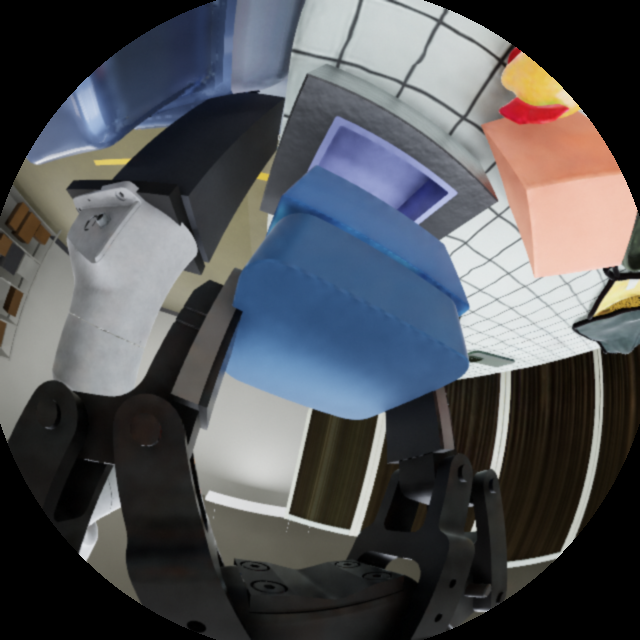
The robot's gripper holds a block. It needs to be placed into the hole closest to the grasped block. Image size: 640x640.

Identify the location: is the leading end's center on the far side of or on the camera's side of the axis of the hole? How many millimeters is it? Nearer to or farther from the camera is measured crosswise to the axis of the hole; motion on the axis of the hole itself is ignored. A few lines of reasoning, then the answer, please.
Leading end at x=348, y=257, hole at x=367, y=197
Gap along the axis ≈ 45.3 mm
Pushed straight in, it lands at x=359, y=195
Its miss has a component of 0.3 px towards the camera
Scale that way ≈ 1.34 px/mm
Offset = 0.3 / 1.34 = 0.2 mm
Answer: 0.2 mm to the camera's side

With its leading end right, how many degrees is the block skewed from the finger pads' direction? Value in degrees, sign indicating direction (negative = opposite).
5

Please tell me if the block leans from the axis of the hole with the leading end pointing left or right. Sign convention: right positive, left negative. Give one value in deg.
-1

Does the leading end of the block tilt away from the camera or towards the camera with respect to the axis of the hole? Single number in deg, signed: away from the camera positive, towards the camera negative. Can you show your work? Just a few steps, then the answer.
If it were straight, the block would be seen about 54° from end-on
It's seen about 33° from end-on
Its back end leans 54 - 33 = 21° towards the camera, so its leading end points away from the camera
Answer: 21

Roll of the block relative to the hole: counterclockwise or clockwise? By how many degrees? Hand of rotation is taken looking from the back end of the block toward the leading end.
1° counterclockwise
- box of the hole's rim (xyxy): [296, 124, 449, 247]
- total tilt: 21°
